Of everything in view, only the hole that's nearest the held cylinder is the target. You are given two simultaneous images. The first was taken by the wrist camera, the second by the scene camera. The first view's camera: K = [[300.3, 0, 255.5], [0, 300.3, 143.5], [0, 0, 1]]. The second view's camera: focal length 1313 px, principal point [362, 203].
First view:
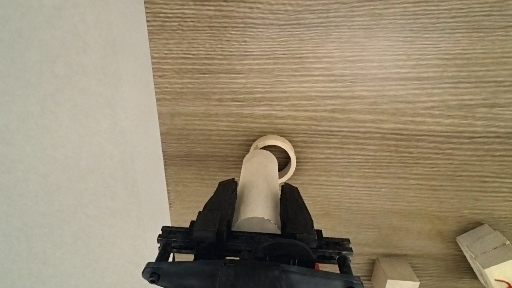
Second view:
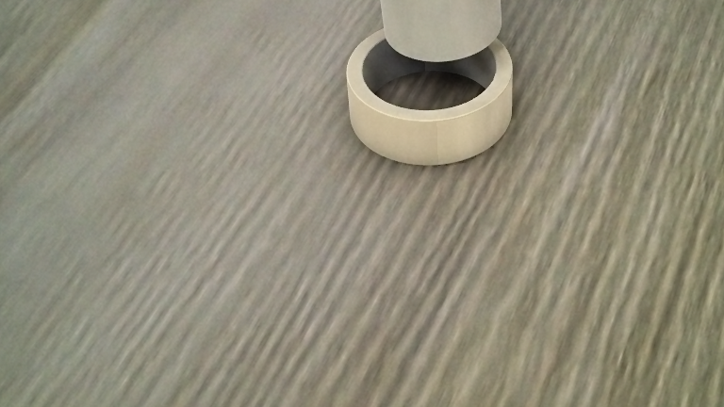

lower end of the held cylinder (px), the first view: [260, 165]
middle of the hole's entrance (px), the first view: [271, 163]
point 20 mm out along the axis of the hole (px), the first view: [271, 173]
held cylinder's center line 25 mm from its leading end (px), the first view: [259, 180]
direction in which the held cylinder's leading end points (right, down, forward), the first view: [0.04, -0.38, 0.92]
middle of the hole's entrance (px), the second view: [428, 66]
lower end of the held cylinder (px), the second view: [442, 26]
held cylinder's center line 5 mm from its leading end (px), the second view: [441, 9]
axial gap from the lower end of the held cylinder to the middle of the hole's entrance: 5 mm
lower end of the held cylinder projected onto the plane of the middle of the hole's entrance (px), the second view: [443, 43]
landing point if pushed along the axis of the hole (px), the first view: [260, 162]

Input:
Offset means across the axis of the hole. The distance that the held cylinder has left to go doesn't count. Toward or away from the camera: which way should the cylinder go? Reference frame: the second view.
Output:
Toward the camera

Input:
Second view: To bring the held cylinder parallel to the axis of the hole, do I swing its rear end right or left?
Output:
right
